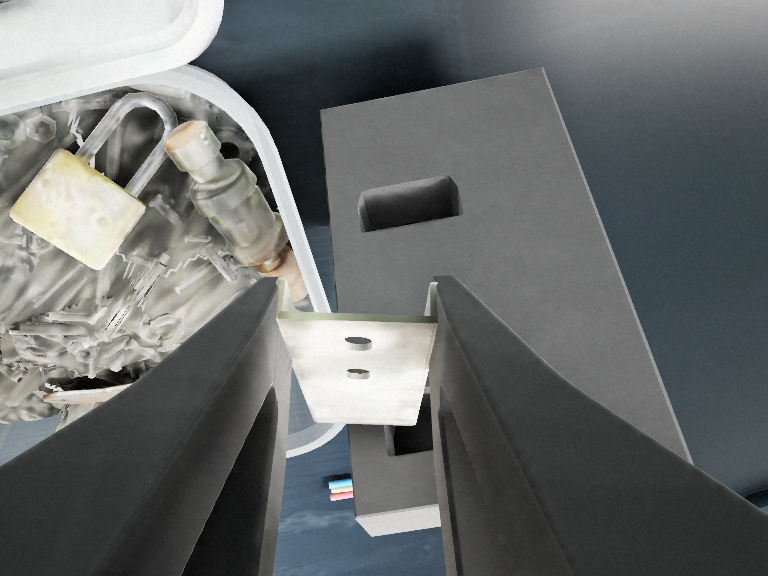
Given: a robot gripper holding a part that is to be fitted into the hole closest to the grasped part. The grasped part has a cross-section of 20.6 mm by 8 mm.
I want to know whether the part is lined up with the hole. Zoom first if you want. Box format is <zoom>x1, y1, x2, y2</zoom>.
<zoom>250, 100, 650, 500</zoom>
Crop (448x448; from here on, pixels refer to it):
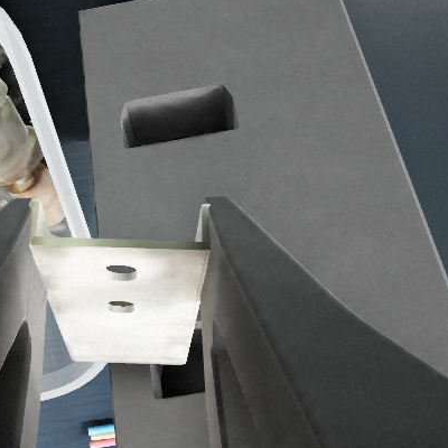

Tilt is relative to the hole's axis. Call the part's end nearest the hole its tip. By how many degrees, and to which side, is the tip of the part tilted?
7° to the left

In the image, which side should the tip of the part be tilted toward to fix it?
Right
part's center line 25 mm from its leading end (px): (126, 299)

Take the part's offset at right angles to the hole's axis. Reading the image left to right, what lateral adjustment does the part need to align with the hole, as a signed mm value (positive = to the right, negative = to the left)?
+15.1 mm
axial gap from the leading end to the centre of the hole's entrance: 6.8 mm
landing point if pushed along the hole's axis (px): (135, 354)

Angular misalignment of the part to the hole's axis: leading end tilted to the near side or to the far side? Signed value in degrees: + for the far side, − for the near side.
+8

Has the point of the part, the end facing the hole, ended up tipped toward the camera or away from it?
Away from it
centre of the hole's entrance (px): (219, 352)
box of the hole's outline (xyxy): [148, 310, 294, 398]

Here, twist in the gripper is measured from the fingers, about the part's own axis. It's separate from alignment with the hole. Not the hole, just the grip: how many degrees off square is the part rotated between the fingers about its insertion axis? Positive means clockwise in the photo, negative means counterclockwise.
3°

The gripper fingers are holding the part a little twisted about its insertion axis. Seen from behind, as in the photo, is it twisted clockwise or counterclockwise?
Clockwise
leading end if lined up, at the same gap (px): (217, 339)

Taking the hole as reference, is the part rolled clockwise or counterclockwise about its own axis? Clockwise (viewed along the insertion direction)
clockwise

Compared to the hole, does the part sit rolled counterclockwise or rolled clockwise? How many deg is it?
9° clockwise

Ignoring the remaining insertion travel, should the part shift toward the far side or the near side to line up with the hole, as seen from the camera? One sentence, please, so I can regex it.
It should shift toward the near side.

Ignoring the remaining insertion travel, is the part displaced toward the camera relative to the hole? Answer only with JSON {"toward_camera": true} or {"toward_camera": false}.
{"toward_camera": false}
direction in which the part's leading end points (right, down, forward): [-0.01, 0.43, 0.90]
